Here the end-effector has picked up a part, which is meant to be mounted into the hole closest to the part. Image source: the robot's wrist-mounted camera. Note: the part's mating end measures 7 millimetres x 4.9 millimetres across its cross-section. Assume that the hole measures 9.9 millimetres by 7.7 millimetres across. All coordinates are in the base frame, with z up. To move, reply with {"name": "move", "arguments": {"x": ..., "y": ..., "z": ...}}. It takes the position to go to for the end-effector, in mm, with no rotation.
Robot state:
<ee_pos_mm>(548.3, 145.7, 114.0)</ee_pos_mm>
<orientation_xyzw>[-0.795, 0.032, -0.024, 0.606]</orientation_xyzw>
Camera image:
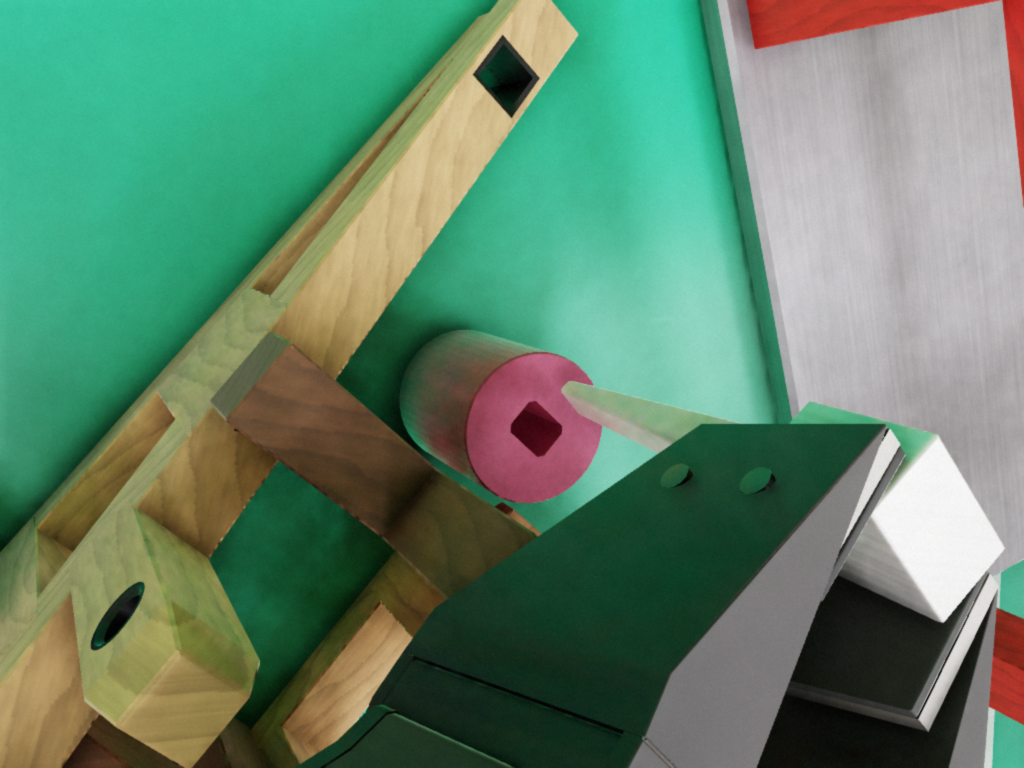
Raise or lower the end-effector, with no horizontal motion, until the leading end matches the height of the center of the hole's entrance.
{"name": "move", "arguments": {"x": 548.3, "y": 145.7, "z": 108.3}}

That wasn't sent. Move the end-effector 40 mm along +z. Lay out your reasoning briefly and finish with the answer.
Now at (548.3, 145.7, 114.0)
Move by (0.0, 0.0, 40.0)
x: 548.3 + 0.0 = 548.3
y: 145.7 + 0.0 = 145.7
z: 114.0 + 40.0 = 154.0
Answer: {"name": "move", "arguments": {"x": 548.3, "y": 145.7, "z": 154.0}}
